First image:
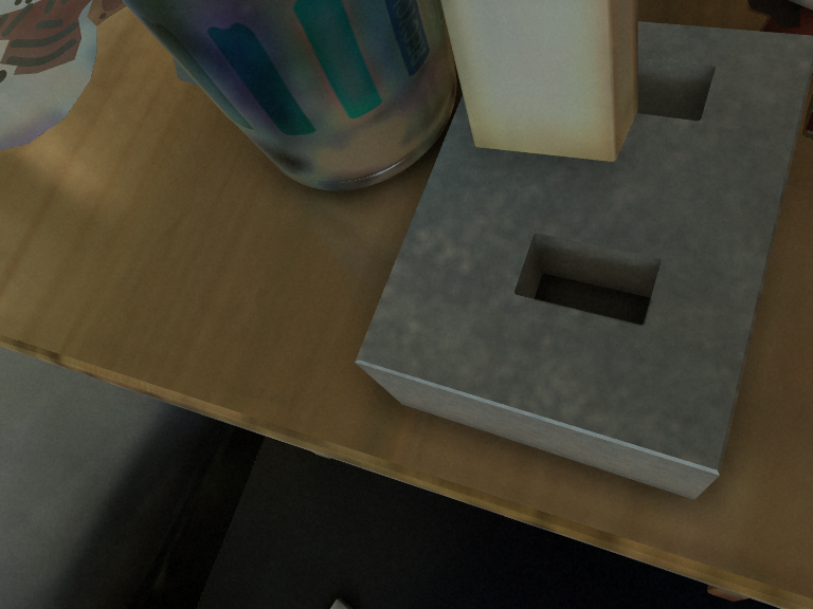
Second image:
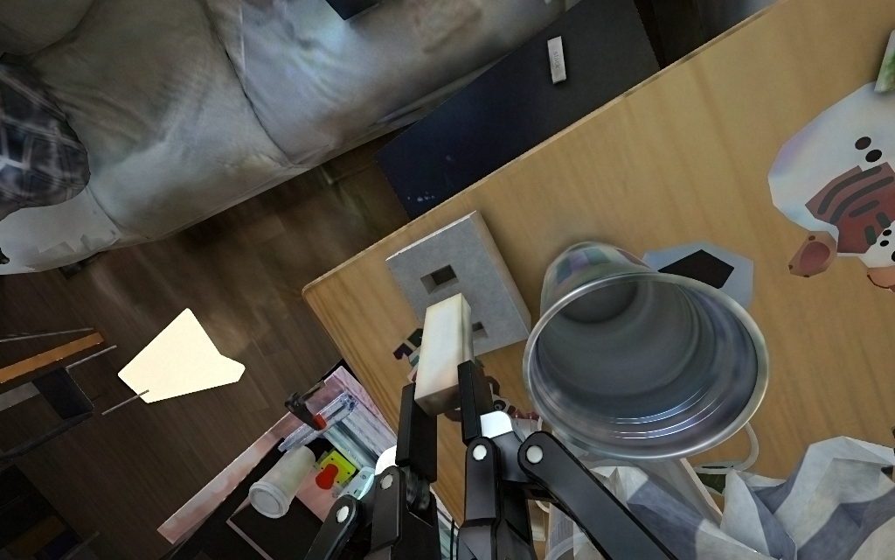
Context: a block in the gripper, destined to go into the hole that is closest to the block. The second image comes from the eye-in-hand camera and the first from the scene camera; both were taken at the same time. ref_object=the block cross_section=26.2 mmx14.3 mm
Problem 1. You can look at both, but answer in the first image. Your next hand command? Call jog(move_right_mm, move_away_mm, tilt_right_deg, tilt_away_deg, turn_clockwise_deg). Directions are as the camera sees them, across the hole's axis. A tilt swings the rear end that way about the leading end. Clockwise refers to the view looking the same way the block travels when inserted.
jog(3.4, -16.4, 1, -16, -2)
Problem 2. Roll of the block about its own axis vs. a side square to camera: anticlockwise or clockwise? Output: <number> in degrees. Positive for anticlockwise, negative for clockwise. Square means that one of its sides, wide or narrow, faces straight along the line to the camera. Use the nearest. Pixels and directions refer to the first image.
-23
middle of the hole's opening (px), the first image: (586, 276)
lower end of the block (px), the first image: (554, 129)
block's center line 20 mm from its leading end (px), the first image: (542, 29)
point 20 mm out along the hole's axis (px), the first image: (583, 232)
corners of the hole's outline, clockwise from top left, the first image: (534, 232), (661, 258), (643, 325), (513, 294)
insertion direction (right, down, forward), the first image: [0.26, 0.37, 0.89]
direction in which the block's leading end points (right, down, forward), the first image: [0.26, 0.61, 0.75]
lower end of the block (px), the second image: (448, 308)
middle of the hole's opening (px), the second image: (439, 280)
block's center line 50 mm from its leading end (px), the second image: (446, 361)
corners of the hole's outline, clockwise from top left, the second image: (419, 278), (449, 264), (459, 282), (429, 295)
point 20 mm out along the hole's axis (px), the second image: (431, 289)
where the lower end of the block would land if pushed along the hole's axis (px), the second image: (458, 291)
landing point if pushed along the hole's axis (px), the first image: (563, 211)
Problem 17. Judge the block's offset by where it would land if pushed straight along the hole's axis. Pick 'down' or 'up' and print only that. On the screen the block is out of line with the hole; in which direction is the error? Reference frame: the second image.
down
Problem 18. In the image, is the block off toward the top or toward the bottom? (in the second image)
Bottom
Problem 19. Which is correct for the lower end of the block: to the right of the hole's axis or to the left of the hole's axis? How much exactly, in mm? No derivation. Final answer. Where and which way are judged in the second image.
right, 15 mm
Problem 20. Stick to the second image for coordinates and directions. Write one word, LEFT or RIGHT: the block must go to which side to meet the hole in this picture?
LEFT
